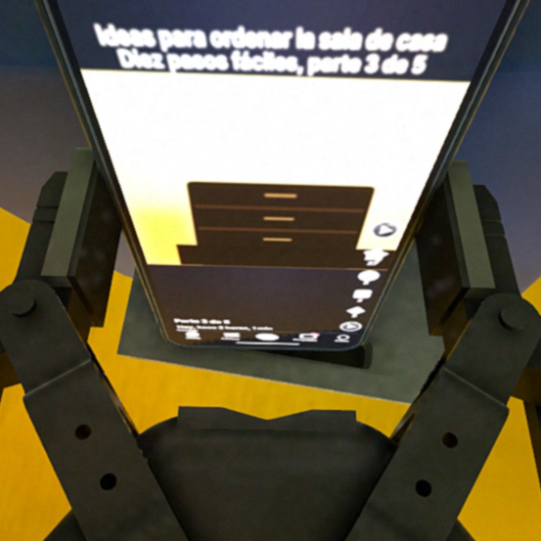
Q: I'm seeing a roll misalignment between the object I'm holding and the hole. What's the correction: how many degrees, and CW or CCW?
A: 8° CW

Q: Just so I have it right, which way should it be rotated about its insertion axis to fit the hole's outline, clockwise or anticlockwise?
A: Clockwise

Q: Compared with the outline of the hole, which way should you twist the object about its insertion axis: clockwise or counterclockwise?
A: Twist it clockwise.

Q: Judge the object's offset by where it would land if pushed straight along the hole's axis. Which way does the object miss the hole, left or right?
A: left

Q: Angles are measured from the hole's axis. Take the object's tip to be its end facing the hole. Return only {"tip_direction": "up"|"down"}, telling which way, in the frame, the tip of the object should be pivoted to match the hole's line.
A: {"tip_direction": "up"}

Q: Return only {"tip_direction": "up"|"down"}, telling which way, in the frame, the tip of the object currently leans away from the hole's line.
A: {"tip_direction": "down"}

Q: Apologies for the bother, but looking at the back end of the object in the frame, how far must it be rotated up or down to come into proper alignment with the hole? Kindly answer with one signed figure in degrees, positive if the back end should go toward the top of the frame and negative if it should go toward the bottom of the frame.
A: -18°
